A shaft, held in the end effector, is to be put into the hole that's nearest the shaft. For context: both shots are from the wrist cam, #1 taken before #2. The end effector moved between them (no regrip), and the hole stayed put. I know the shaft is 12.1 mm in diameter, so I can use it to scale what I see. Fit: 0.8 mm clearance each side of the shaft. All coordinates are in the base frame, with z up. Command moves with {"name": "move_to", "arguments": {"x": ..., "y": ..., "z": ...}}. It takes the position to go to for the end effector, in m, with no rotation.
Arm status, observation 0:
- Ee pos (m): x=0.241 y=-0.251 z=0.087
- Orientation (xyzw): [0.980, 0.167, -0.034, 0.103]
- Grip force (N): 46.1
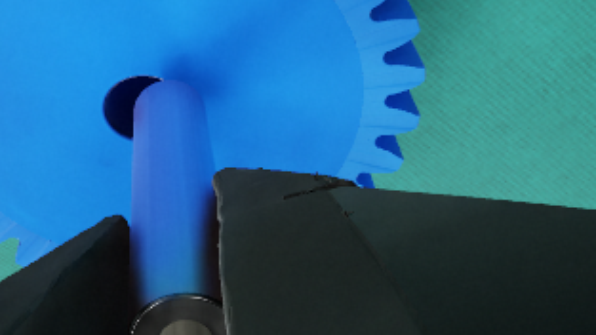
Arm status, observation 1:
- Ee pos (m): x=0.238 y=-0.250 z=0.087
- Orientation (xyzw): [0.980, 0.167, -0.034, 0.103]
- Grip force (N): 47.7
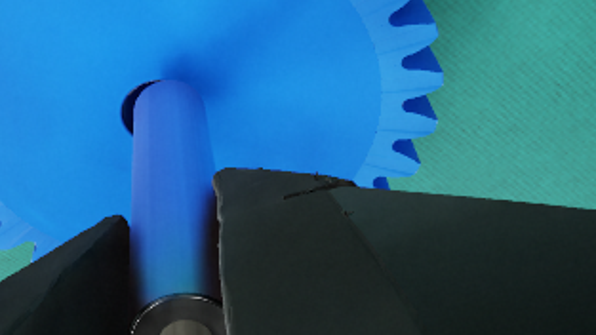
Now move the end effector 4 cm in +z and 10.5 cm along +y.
{"name": "move_to", "arguments": {"x": 0.238, "y": -0.145, "z": 0.127}}

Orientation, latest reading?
[0.980, 0.167, -0.034, 0.103]

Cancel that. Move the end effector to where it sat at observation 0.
{"name": "move_to", "arguments": {"x": 0.241, "y": -0.251, "z": 0.087}}
